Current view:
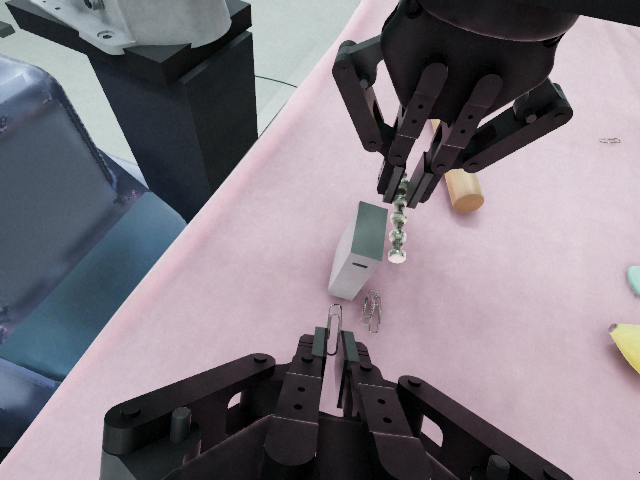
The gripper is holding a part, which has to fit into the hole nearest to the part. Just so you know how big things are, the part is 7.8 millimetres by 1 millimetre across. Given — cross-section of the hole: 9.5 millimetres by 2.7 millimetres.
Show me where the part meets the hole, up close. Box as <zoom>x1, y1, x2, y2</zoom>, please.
<zoom>260, 230, 430, 400</zoom>
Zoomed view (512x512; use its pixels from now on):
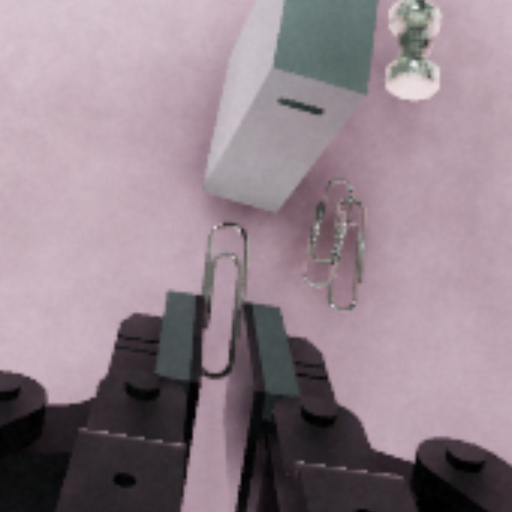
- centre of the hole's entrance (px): (300, 106)
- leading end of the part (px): (231, 222)
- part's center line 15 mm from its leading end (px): (222, 301)
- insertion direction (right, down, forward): [0.20, -0.80, 0.56]
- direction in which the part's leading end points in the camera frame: [0.13, -0.81, 0.58]
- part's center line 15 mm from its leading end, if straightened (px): (216, 301)
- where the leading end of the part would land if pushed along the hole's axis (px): (255, 98)
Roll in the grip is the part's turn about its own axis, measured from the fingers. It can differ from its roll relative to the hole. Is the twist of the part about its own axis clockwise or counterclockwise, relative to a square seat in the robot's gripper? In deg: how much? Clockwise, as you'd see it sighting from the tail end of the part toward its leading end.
Hard to tell from this view: probably between 13° clockwise and 20° counterclockwise. A closer look or another angle would help.
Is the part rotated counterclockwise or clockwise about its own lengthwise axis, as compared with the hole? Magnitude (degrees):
Unclear from this view: probably between 1° clockwise and 32° counterclockwise. A closer look or another angle would help.
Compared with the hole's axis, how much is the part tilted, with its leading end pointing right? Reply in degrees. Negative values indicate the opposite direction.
-4
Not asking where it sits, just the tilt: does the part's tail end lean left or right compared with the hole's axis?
right
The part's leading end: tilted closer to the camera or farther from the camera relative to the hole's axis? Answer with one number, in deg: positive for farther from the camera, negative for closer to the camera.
1
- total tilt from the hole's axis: 4°
